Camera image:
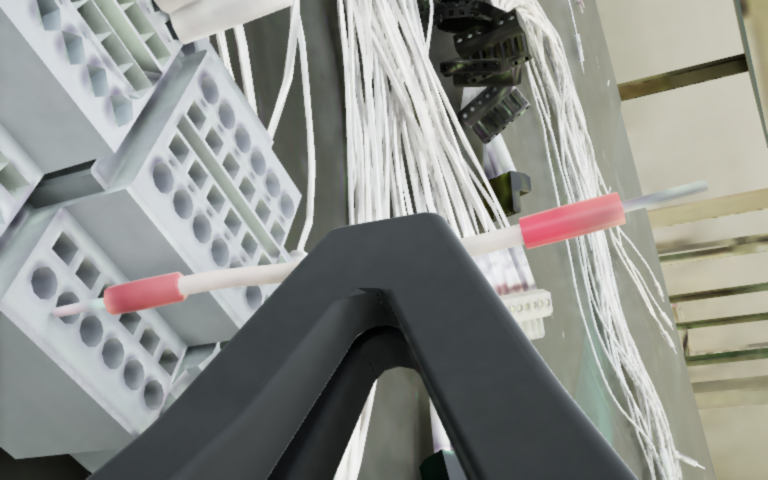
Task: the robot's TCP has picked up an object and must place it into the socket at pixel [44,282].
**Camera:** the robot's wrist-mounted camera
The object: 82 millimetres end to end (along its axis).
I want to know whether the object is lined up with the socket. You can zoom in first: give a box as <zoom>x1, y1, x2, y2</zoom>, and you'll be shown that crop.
<zoom>0, 130, 280, 410</zoom>
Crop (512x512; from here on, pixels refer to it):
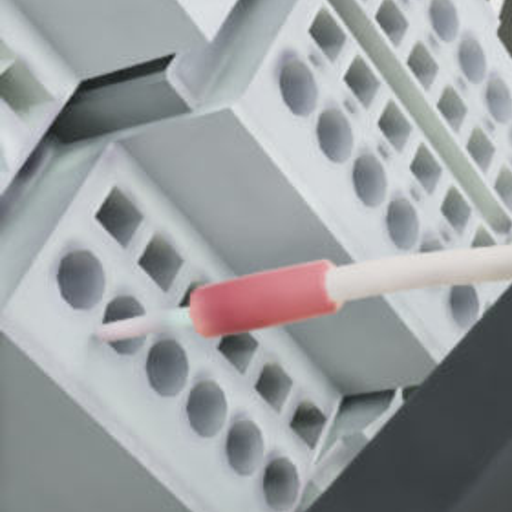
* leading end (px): (101, 334)
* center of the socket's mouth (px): (81, 279)
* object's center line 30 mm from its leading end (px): (490, 256)
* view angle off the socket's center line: 45.0 deg
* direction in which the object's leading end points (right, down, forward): [-0.96, 0.19, 0.21]
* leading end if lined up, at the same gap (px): (91, 276)

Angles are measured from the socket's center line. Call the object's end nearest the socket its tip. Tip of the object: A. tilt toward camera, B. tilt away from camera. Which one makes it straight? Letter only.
B
